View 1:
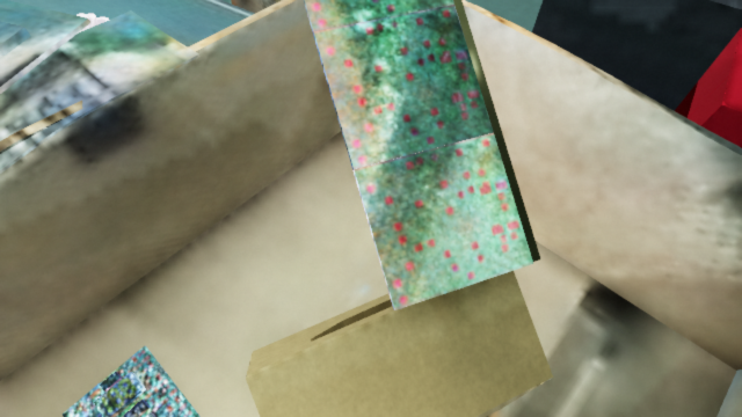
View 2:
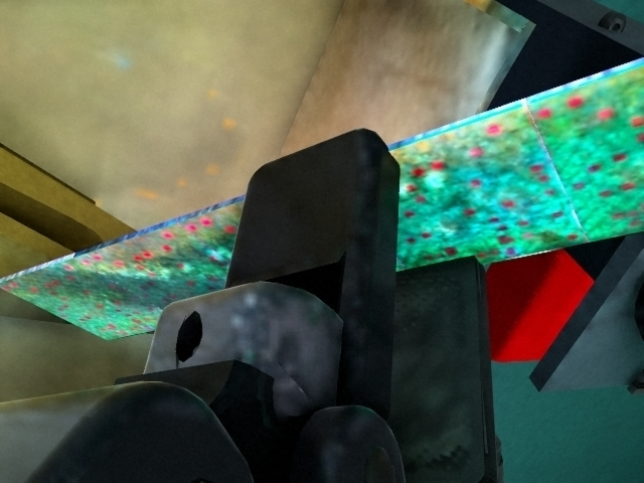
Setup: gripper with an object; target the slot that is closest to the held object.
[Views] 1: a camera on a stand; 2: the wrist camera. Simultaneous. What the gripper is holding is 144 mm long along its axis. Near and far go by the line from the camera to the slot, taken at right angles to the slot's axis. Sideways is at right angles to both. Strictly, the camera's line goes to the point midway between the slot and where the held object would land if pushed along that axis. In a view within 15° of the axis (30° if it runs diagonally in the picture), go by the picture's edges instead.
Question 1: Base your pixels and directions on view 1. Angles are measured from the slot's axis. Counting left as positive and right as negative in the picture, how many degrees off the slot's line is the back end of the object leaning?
-4°

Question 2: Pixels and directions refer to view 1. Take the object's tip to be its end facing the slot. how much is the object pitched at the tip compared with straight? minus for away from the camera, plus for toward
+3°

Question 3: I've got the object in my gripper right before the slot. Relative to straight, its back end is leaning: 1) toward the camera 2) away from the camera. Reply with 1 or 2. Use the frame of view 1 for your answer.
2

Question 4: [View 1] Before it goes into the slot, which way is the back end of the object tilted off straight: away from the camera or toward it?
The back end is tilted 3° away from the camera.

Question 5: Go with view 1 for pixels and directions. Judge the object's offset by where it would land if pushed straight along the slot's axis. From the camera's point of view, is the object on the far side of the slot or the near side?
The near side

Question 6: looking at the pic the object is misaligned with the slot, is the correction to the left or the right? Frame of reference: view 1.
to the left

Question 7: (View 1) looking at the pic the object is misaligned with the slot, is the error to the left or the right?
to the right
